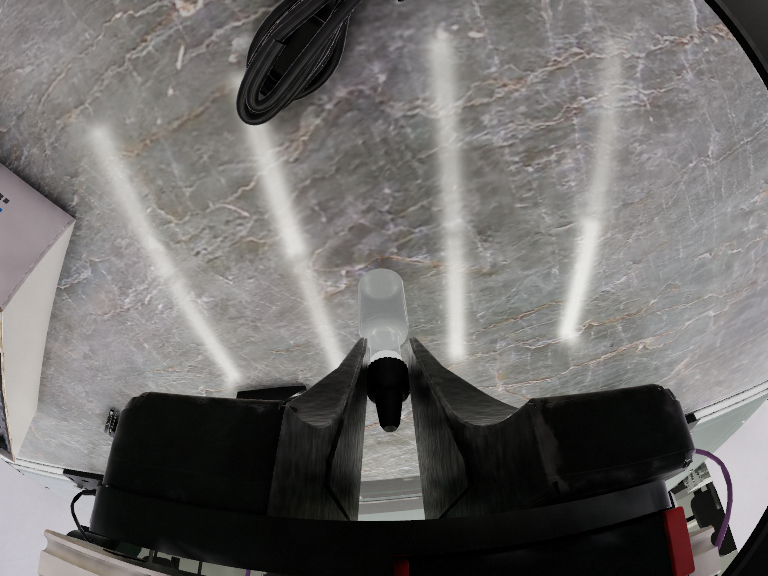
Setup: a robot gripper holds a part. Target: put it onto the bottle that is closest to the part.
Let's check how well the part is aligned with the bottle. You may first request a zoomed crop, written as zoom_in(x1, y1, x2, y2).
zoom_in(300, 320, 450, 470)
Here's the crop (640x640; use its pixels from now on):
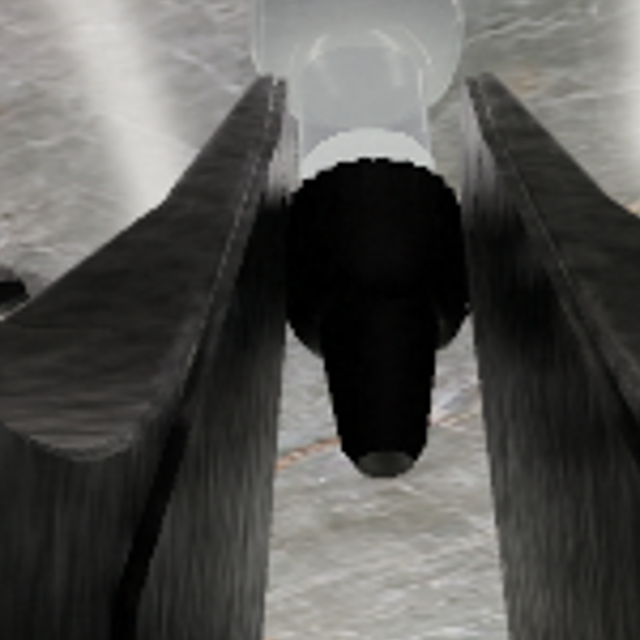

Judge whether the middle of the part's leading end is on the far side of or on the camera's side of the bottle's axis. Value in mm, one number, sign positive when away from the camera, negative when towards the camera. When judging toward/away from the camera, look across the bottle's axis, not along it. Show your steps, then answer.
Leading end at x=373, y=212, bottle at x=366, y=171
Gap along the axis ≈ 3.3 mm
Pushed straight on, it lands at x=371, y=183
Its miss has a component of 12.5 px away from the camera
Scale that way ≈ 6.91 px/mm
Offset = 12.5 / 6.91 = 1.8 mm
=> 1.8
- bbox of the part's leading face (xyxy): [285, 156, 460, 265]
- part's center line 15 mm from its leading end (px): x=379, y=354
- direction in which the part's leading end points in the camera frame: [-0.03, -0.63, 0.78]
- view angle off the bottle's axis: 52°
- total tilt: 3°
